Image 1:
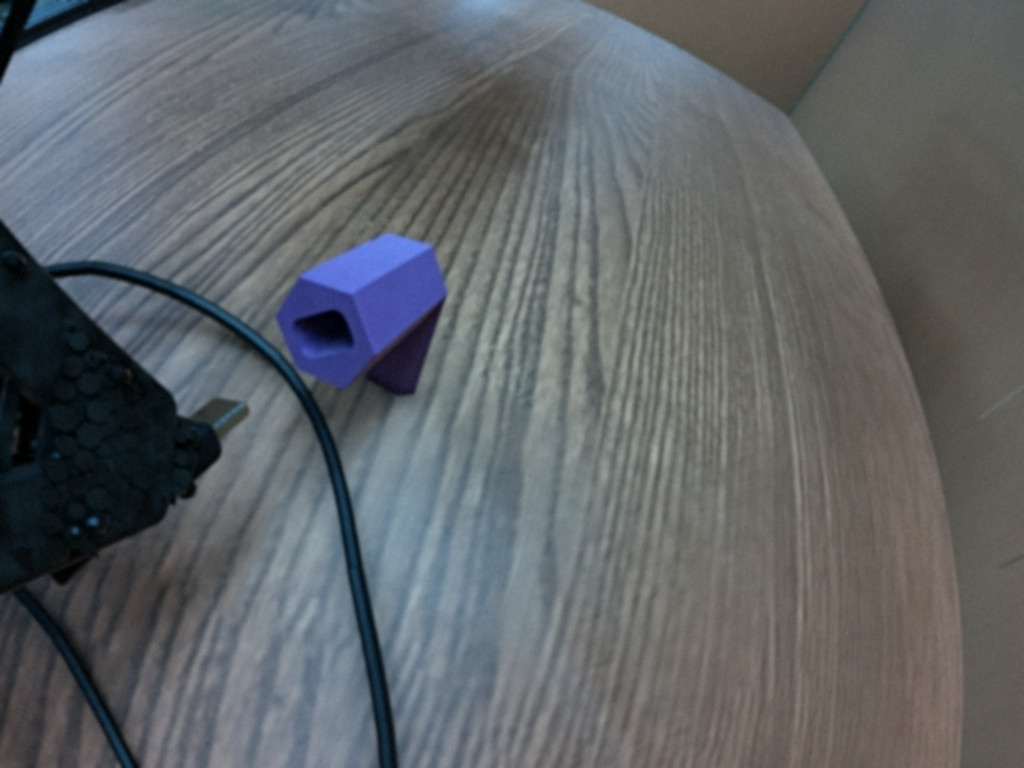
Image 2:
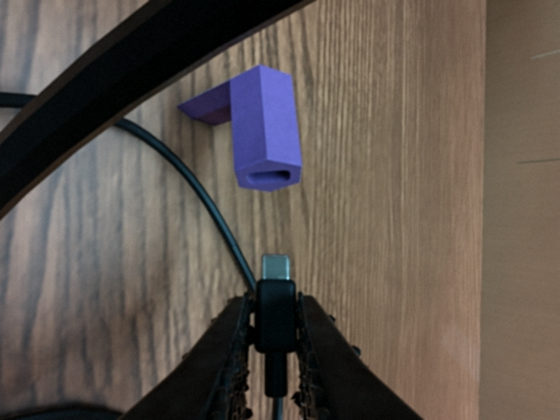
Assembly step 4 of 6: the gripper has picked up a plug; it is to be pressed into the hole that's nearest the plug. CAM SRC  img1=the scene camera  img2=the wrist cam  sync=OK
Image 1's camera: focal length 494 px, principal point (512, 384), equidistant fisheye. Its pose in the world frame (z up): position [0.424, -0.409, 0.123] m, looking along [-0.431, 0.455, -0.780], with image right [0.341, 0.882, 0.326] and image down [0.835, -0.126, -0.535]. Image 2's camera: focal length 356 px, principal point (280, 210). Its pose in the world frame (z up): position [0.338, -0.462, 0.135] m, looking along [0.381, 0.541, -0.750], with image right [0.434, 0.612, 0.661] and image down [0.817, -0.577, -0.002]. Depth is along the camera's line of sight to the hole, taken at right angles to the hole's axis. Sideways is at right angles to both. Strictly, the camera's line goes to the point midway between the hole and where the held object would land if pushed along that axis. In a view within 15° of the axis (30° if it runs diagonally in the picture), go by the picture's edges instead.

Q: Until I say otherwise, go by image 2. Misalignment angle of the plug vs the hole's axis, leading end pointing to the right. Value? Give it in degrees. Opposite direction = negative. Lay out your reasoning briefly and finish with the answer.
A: Leading end at (275, 254)
30 mm back along its center line: (276, 370)
If it were straight, that would be at (284, 370)
The difference has a component of 9.0 px to the left
At about 3.95 px/mm, that's 9.0 / 3.95 = 2.3 mm
Its back end leans asin(2.3 / 30) = 4° that way, so its leading end points to the right
=> 4
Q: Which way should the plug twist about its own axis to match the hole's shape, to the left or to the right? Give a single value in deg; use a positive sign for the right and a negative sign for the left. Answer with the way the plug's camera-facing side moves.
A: -11
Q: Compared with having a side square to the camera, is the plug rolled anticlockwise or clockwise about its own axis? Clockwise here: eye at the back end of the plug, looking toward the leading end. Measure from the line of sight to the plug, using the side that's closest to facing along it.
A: clockwise
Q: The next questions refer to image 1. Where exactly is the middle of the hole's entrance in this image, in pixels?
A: (322, 334)
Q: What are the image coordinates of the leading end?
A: (234, 403)
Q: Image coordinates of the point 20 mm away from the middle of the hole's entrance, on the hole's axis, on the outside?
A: (249, 388)
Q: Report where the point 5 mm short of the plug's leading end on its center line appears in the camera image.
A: (210, 422)
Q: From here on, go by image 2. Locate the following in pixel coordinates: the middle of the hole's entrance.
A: (268, 177)
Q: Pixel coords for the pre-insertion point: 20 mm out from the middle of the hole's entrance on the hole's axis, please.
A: (274, 240)
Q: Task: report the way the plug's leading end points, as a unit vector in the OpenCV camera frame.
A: [-0.01, -0.94, 0.33]
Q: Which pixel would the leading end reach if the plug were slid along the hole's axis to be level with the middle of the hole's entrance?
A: (268, 178)
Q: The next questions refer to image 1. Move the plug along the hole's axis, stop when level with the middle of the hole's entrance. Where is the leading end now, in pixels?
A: (323, 337)
